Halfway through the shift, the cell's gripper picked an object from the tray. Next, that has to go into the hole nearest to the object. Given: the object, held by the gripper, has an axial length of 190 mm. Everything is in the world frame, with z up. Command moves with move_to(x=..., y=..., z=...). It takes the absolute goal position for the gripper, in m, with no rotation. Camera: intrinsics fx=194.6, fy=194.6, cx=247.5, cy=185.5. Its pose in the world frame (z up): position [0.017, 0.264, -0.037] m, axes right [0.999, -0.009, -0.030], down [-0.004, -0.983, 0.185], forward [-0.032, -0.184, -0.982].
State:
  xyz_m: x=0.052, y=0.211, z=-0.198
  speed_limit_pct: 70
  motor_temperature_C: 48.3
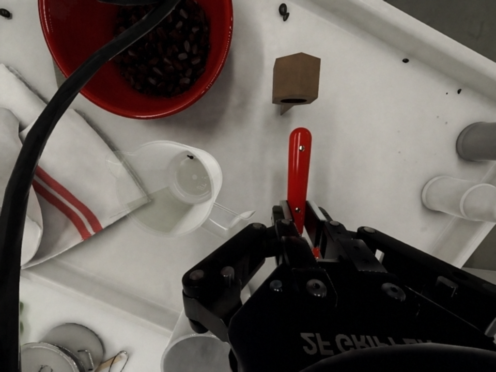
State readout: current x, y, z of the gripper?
x=0.052, y=0.211, z=-0.198
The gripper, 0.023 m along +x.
move_to(x=0.075, y=0.211, z=-0.198)
